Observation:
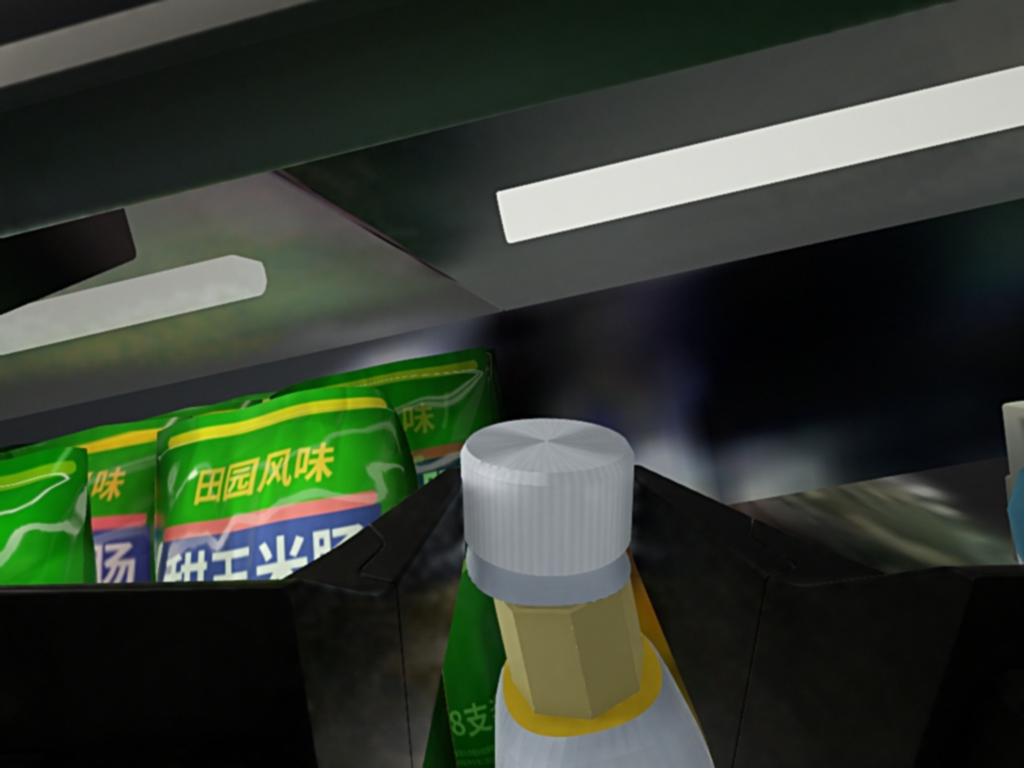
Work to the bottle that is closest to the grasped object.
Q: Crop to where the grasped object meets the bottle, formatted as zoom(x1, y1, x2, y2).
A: zoom(390, 400, 680, 690)
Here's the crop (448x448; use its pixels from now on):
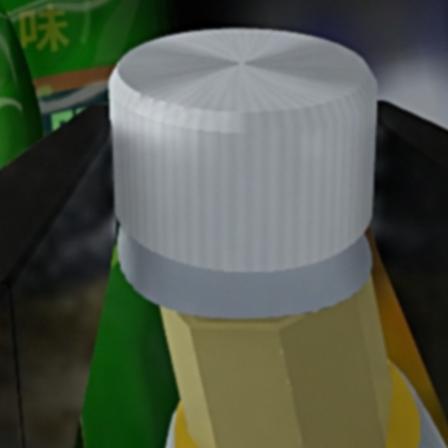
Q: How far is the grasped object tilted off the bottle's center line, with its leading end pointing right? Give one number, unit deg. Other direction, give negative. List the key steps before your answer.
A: Leading end at (241, 235)
20 mm back along its center line: (241, 106)
If it were straight, that would be at (213, 104)
The difference has a component of 26.8 px right
At about 7.04 px/mm, that's 26.8 / 7.04 = 3.8 mm
Its top leans asin(3.8 / 20) = 11° that way, so its leading end points left
=> -11
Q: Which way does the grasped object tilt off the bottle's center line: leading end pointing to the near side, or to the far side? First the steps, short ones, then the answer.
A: If it were straight, the grasped object would be seen about 64° from end-on
It's seen about 58° from end-on
Its top leans 64 - 58 = 6° to the near side, so its leading end points to the far side
=> Far side
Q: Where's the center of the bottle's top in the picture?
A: (261, 267)
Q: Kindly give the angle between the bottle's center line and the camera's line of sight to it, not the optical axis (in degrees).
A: 62°
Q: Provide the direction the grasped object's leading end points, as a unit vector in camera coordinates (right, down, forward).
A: [0.01, 0.98, 0.21]
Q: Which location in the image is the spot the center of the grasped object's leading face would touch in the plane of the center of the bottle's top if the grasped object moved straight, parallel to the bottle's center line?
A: (248, 271)
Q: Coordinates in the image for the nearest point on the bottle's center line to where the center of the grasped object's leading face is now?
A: (254, 232)
